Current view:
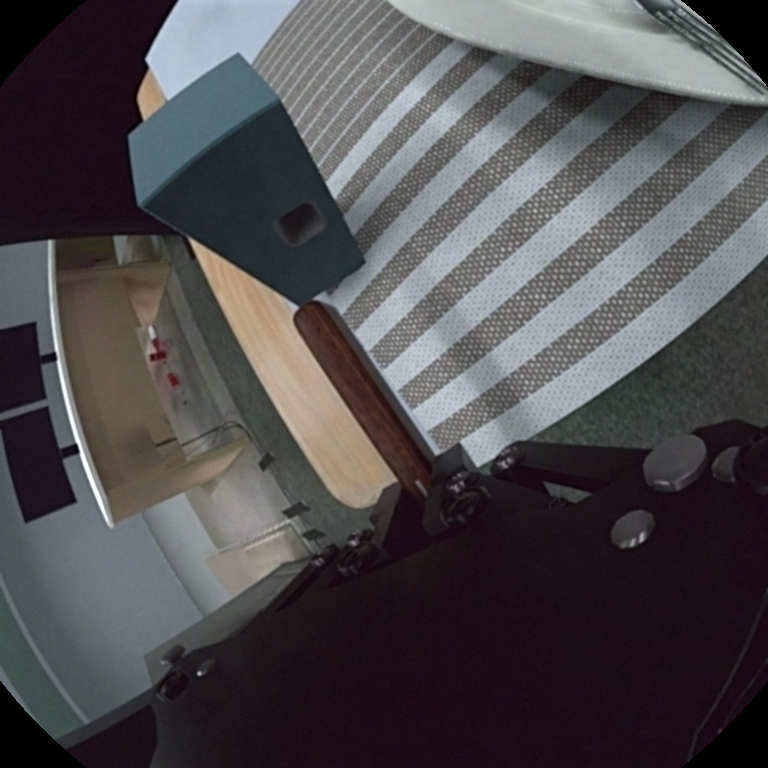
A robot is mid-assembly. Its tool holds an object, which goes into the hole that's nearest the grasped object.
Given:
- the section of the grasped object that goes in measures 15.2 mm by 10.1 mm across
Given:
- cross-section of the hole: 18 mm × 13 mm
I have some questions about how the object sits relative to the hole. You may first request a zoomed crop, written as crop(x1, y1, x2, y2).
crop(140, 140, 490, 490)
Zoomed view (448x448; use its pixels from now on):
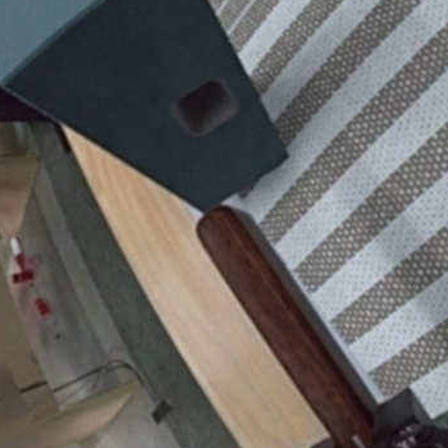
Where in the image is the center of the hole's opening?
x=205, y=108
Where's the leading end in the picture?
x=217, y=214
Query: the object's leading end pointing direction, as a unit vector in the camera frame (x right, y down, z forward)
[-0.56, -0.82, 0.08]
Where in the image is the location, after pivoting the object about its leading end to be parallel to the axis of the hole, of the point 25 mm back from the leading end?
x=272, y=313
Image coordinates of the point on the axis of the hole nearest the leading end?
x=255, y=193
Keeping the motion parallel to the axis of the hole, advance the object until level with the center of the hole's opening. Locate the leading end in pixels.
x=171, y=128
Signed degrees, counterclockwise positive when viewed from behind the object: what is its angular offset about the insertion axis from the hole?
+9
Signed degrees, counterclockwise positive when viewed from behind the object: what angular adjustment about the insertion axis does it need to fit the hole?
-9
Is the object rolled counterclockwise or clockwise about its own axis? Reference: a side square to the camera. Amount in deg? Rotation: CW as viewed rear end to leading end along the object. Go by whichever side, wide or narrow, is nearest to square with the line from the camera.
18° counterclockwise
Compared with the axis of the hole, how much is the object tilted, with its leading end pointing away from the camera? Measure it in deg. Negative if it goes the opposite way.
0
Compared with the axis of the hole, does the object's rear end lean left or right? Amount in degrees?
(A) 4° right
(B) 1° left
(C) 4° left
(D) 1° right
A
